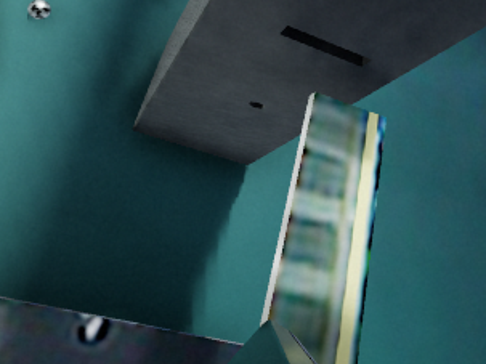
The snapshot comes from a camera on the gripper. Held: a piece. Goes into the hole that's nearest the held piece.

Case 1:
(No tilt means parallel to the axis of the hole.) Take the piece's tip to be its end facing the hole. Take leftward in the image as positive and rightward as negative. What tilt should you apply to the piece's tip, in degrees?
-2°
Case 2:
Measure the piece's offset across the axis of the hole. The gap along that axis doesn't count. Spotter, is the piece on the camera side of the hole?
No
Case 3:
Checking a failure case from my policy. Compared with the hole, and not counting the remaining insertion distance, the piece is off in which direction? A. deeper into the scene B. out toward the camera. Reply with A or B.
A
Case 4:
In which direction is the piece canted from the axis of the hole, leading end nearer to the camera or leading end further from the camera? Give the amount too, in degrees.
Further, 3°
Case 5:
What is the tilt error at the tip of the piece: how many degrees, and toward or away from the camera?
3° away from the camera
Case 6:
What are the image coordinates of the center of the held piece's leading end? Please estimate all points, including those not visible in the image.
(348,106)
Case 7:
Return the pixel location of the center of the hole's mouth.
(326,47)
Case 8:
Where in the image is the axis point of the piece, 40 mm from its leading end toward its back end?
(314,324)
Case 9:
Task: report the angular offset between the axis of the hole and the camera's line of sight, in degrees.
62°
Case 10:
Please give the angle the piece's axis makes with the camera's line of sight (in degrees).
65°
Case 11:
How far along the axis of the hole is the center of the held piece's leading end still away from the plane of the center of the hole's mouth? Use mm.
8.3 mm
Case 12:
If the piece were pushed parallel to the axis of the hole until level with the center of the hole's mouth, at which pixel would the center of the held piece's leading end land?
(355,71)
